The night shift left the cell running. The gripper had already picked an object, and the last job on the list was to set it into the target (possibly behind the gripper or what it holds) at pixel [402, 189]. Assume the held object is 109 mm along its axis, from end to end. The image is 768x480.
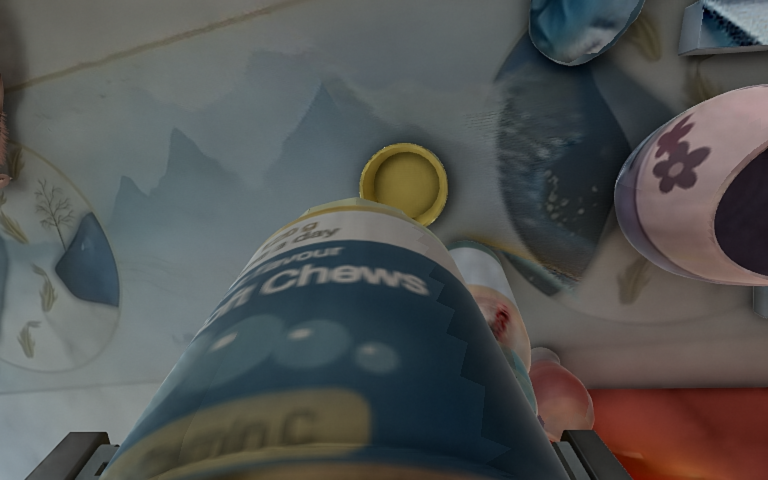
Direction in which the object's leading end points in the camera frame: [-0.06, -0.37, 0.93]
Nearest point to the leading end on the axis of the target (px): x=346, y=248
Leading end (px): x=354, y=276
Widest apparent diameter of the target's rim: 83 px
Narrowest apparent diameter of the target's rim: 80 px
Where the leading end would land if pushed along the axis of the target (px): x=406, y=203
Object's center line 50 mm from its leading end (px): x=350, y=387
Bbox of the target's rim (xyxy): [363, 147, 443, 228]
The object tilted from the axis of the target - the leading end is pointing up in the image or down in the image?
Up
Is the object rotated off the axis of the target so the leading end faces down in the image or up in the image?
Up
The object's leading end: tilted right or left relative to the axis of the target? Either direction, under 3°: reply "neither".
Left
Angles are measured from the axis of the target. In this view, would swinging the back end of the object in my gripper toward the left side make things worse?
No
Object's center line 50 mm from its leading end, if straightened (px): x=293, y=362
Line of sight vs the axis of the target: 10.6°
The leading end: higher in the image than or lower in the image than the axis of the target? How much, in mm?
Lower, 9.4 mm
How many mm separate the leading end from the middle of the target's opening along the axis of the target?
Can't tell exactly when looking along the axis: probably 134 to 161 mm. A look from the side would help.
